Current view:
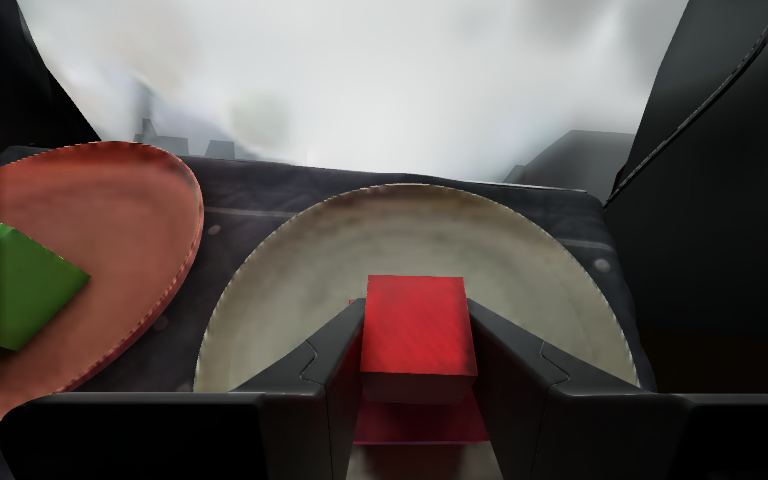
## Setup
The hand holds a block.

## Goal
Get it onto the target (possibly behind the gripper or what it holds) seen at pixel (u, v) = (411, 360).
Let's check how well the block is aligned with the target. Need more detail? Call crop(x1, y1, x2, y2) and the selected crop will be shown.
crop(250, 160, 570, 480)
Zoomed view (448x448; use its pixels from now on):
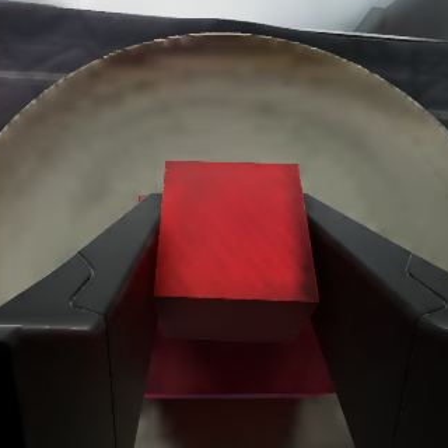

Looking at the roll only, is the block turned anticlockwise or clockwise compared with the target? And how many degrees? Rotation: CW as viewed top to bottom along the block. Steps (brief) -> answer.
Across its bottom, its midline runs from (167, 275) to (285, 279)
Matched to the target, that would run from (167, 278) to (284, 277)
So it's rolled about 2° clockwise
Answer: clockwise, 2°

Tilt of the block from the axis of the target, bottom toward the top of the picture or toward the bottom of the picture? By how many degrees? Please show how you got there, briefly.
Bottom at (225, 277)
20 mm back along its center line: (230, 243)
If it were straight, that would be at (229, 255)
The difference has a component of 11.7 px toward the top of the picture
At about 4.63 px/mm, that's 11.7 / 4.63 = 2.5 mm
Its top leans asin(2.5 / 20) = 7° that way, so its bottom points toward the bottom of the picture
Answer: down, 7°

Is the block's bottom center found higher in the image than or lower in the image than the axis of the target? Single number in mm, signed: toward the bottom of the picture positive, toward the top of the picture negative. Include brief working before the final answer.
Bottom at (225, 277), target at (226, 280)
Gap along the axis ≈ 4.3 mm
Pushed straight on, it lands at (225, 281)
Its miss has a component of 1.1 px toward the bottom of the picture
Scale that way ≈ 3.99 px/mm
Offset = 1.1 / 3.99 = 0.3 mm
Answer: 0.3

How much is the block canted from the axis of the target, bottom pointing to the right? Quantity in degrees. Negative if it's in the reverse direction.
-1

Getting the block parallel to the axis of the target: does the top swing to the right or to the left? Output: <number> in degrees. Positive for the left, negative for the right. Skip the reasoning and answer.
1

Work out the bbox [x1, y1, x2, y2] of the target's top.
[125, 190, 341, 395]

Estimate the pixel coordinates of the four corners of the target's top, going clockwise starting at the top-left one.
(138, 193), (306, 190), (341, 394), (125, 395)

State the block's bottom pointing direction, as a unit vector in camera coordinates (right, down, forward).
[0.01, 0.66, 0.75]
